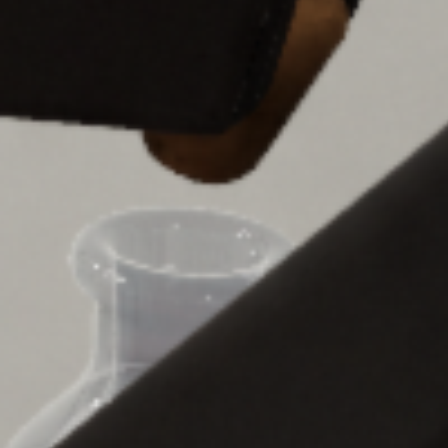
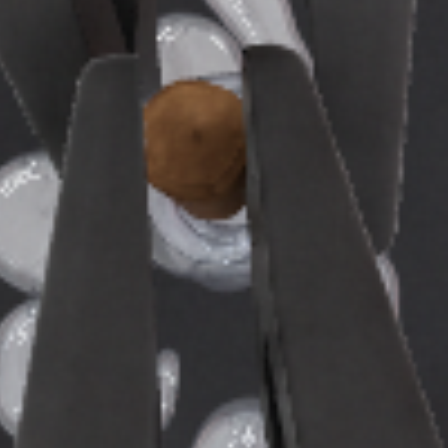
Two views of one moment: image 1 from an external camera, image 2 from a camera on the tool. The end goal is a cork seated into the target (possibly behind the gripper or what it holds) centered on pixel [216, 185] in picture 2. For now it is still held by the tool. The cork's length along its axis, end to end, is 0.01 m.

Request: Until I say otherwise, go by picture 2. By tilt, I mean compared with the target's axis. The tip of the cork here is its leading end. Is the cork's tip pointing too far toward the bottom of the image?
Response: Yes
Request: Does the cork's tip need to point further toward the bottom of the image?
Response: No
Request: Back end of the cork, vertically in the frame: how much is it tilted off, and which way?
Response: 18°, up
